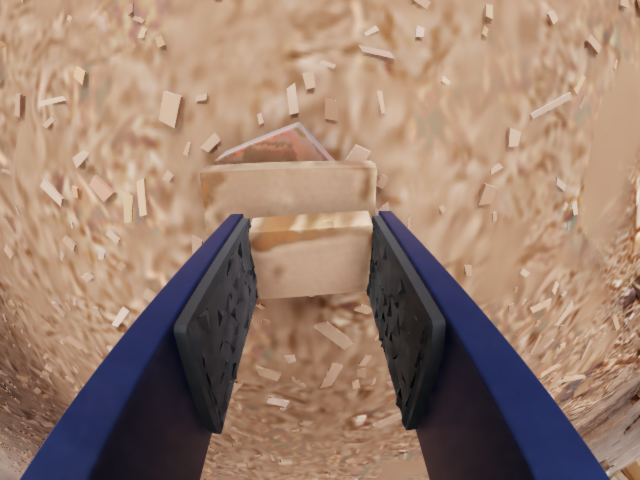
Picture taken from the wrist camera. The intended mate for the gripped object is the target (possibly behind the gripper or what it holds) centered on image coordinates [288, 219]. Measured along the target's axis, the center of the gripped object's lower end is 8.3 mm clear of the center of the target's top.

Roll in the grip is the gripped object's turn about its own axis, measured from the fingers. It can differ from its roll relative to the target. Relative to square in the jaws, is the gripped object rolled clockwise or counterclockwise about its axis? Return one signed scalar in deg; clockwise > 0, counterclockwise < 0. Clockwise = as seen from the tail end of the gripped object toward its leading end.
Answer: -3

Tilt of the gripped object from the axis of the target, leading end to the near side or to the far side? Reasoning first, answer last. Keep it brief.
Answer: If it were straight, the gripped object would be seen about 29° from end-on
It's seen about 34° from end-on
Its tail end leans 34 - 29 = 5° to the far side, so its leading end points to the near side
So: Near side

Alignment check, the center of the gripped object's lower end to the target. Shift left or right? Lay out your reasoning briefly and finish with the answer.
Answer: Leading end at (312, 249), target at (288, 219)
Gap along the axis ≈ 8.3 mm
Pushed straight on, it lands at (312, 236)
Its miss has a component of 24.8 px right
Scale that way ≈ 3.18 px/mm
Offset = 24.8 / 3.18 = 7.8 mm
So: Left

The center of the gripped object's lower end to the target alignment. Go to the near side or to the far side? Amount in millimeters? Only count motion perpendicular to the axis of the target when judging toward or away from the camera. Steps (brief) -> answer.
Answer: Leading end at (312, 249), target at (288, 219)
Gap along the axis ≈ 8.3 mm
Pushed straight on, it lands at (312, 236)
Its miss has a component of 15.2 px to the far side
Scale that way ≈ 2.87 px/mm
Offset = 15.2 / 2.87 = 5.3 mm
So: Near side, 5.3 mm

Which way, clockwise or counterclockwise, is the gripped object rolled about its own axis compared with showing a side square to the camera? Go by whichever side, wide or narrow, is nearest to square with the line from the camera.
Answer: Counterclockwise

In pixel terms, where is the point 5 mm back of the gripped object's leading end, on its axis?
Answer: (312, 259)

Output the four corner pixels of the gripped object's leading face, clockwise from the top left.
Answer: (250, 217), (368, 210), (366, 276), (263, 283)

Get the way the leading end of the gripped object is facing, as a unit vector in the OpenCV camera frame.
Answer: [-0.02, -0.53, 0.85]
